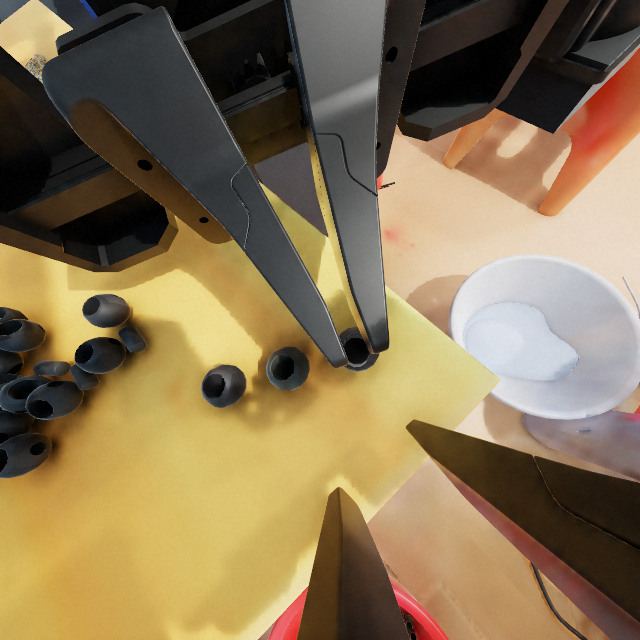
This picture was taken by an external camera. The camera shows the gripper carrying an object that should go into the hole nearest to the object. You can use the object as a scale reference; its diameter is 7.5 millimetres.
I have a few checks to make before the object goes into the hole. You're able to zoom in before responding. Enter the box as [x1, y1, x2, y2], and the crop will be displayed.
[300, 300, 400, 400]
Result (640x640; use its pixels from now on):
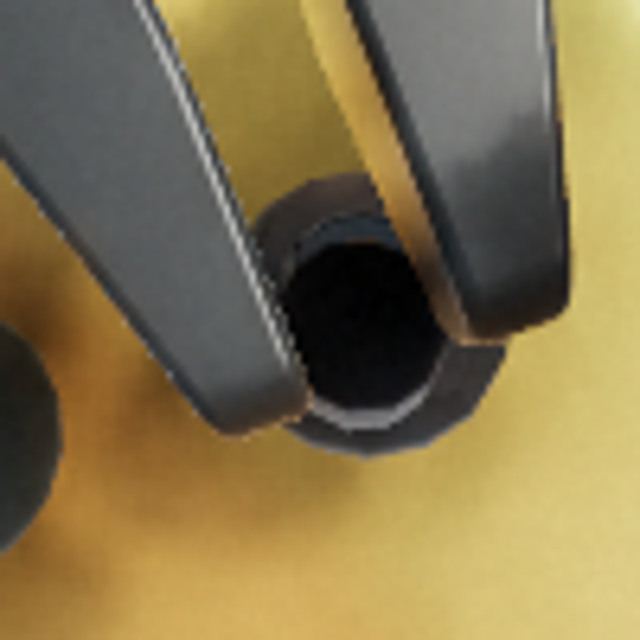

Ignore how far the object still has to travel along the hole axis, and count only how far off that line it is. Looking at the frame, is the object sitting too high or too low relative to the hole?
Too low

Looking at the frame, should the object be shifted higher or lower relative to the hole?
Higher

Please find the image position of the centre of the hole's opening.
(363, 296)

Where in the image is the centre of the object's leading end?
(358, 354)

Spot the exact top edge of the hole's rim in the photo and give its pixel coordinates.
(359, 218)

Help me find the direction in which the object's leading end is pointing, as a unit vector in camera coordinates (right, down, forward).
[0.15, 0.26, 0.95]

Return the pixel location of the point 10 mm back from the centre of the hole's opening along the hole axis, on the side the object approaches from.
(363, 270)

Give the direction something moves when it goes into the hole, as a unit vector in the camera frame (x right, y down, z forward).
[0.16, 0.25, 0.96]

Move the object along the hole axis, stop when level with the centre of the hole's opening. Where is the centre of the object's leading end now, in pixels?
(359, 368)
